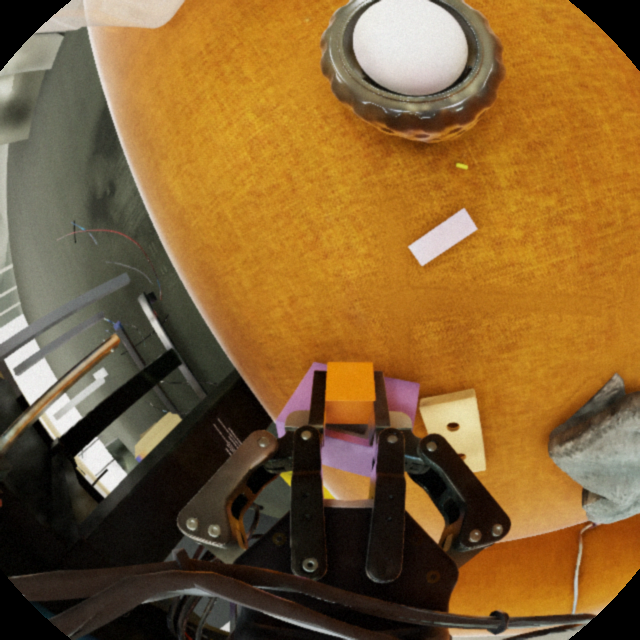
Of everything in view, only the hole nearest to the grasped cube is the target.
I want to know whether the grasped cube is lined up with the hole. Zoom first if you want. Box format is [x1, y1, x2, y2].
[270, 340, 390, 460]
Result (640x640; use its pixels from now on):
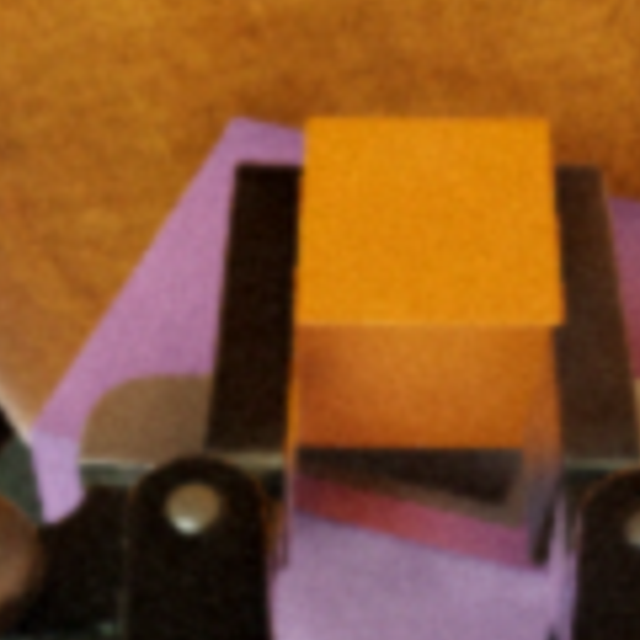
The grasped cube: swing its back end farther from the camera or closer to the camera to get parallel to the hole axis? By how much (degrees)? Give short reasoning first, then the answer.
Leading end at [418, 348]
20 mm back along its center line: [426, 247]
If it were straight, that would be at [427, 216]
The difference has a component of 27.1 px closer to the camera
At about 6.65 px/mm, that's 27.1 / 6.65 = 4.1 mm
Its back end leans asin(4.1 / 20) = 12° that way, so its leading end points farther from the camera
Answer: Farther, 12 degrees
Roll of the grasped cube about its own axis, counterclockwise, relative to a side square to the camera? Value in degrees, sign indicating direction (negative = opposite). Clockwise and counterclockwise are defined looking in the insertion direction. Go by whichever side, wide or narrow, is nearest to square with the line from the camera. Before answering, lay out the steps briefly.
Across its leading end, its midline runs from [306, 346] to [531, 349]
Square to the camera, that would run from [306, 340] to [531, 355]
So it's rolled about 4° counterclockwise
Answer: 4
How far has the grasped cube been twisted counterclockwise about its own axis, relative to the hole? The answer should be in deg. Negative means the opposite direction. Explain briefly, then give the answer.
Across its leading end, its midline runs from [306, 346] to [531, 349]
Matched to the hole, that would run from [312, 319] to [527, 377]
So it's rolled about 17° counterclockwise
Answer: 17
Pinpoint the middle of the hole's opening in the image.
[415, 383]
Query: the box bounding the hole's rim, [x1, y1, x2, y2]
[253, 274, 563, 507]
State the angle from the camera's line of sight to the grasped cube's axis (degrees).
31 degrees
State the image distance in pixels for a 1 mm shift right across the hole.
8.8
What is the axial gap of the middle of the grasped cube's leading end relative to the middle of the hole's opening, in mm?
5.4 mm
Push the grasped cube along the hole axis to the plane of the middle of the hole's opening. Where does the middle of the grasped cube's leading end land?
[416, 380]
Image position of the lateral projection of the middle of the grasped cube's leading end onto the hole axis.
[417, 351]
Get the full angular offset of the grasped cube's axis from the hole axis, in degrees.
12 degrees
